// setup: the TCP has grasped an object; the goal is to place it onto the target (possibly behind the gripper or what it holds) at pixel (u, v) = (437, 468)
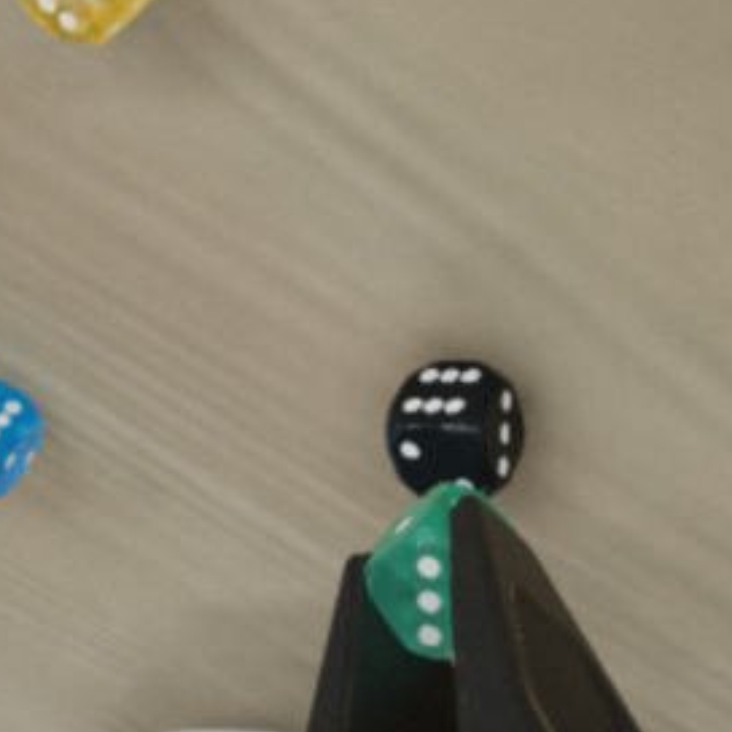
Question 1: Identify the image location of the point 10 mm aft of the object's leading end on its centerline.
(438, 582)
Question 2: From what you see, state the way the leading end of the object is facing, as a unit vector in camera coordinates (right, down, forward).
[0.22, -0.24, 0.95]
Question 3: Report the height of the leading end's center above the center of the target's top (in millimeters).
11 mm
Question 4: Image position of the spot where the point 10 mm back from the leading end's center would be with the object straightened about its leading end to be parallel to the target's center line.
(428, 603)
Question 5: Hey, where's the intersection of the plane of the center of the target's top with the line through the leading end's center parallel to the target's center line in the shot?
(489, 474)
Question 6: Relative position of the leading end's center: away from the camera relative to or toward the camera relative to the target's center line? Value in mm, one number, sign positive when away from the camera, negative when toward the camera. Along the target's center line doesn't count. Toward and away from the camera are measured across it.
-4
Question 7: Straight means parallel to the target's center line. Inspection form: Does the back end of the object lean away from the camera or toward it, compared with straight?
The back end leans 20° toward the camera.
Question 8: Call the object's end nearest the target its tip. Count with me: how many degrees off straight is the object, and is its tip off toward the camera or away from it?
20 degrees, away from the camera.
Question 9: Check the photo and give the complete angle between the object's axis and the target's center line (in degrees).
20°
